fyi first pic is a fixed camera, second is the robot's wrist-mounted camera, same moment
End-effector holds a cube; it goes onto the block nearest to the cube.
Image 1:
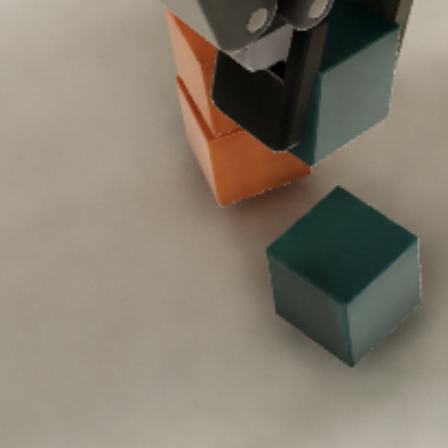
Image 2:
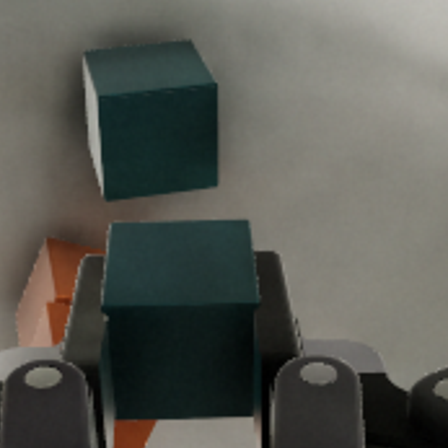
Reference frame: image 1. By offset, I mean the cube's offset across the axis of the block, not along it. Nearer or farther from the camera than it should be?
farther
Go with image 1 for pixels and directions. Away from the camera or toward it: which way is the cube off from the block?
away
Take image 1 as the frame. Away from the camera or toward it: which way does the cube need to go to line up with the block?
toward
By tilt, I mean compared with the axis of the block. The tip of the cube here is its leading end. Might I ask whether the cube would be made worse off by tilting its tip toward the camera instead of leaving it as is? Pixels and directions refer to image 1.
Yes
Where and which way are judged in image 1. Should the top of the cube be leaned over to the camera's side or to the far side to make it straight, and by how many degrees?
To the camera's side, 8 degrees.
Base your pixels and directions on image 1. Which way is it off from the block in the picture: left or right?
Left
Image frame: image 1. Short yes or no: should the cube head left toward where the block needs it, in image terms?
No
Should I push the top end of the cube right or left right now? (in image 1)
Left
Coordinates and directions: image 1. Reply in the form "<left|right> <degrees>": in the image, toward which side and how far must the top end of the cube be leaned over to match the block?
left 9
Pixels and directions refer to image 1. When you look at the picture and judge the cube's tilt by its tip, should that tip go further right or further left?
The tip should go further right.
